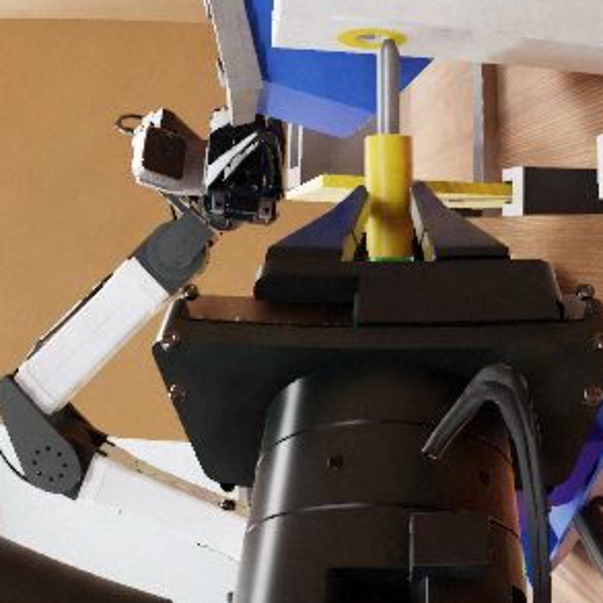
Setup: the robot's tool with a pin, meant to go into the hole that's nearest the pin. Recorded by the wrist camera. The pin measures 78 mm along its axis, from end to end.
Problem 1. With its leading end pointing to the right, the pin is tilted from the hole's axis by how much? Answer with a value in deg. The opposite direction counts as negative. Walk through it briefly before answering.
Leading end at (388, 39)
50 mm back along its center line: (389, 176)
If it were straight, that would be at (387, 176)
The difference has a component of 1.6 px to the right
At about 2.85 px/mm, that's 1.6 / 2.85 = 0.6 mm
Its tail end leans asin(0.6 / 50) = 1° that way, so its leading end points to the left
Answer: -1
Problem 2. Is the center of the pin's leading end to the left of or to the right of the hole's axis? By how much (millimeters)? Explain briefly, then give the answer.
Leading end at (388, 39), hole at (371, 39)
Gap along the axis ≈ 0.8 mm
Pushed straight in, it lands at (388, 37)
Its miss has a component of 16.5 px to the right
Scale that way ≈ 2.72 px/mm
Offset = 16.5 / 2.72 = 6.1 mm
Answer: Right, 6.1 mm
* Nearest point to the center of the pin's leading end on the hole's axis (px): (371, 41)
